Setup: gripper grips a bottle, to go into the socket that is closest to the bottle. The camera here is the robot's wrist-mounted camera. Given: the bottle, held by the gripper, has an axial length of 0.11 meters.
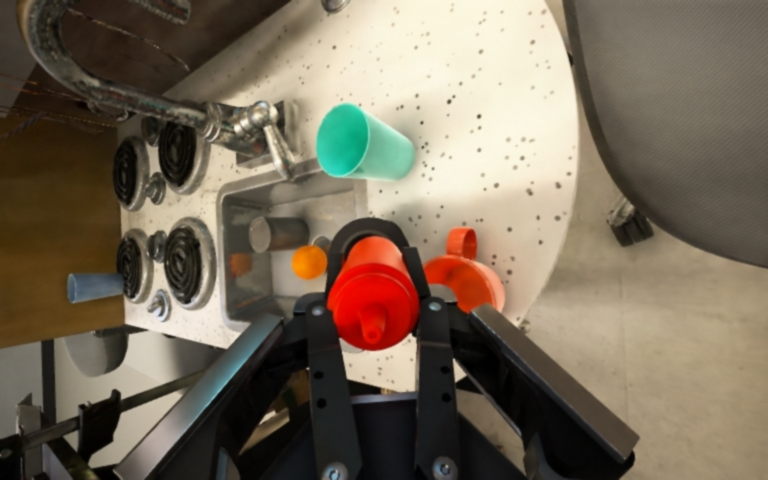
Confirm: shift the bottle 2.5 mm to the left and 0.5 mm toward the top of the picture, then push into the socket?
No. Swing the bottle's rear end 7 degrees toward the top of the picture, pivoting on its leading end. Then make that move, and slide it straight in.
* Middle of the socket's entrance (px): (370, 259)
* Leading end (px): (375, 262)
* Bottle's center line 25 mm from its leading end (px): (377, 272)
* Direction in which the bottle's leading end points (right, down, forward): [-0.09, -0.15, 0.98]
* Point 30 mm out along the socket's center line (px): (372, 263)
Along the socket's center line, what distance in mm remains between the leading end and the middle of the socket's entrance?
Unclear when looking along the axis: about 0 to 21 mm. A side view would help.
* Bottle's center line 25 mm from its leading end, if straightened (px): (377, 266)
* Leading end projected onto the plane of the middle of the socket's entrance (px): (373, 260)
